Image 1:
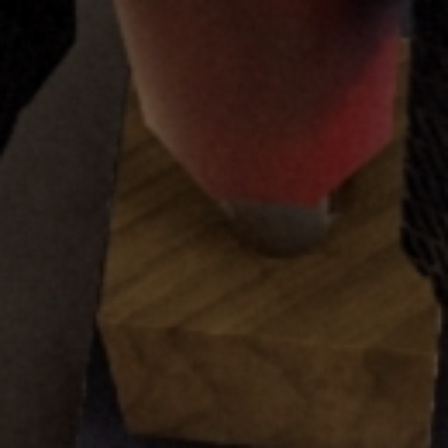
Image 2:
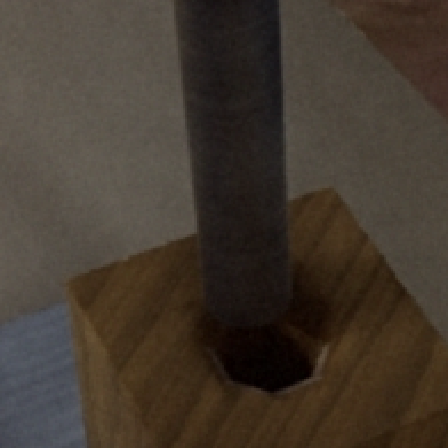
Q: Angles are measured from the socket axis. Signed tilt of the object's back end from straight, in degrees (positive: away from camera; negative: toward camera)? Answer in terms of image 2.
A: +6°
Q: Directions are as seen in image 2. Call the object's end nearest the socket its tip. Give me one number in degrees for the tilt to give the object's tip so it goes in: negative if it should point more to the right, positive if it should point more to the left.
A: +4°
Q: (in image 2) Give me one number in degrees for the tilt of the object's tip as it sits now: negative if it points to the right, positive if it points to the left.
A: -4°
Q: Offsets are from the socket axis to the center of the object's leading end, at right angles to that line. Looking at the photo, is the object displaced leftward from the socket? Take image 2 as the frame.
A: Yes
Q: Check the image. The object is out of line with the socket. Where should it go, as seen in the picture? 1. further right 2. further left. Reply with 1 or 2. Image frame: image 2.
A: 1
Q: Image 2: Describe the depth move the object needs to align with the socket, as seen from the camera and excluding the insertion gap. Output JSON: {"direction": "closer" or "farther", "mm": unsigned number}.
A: {"direction": "closer", "mm": 3.2}
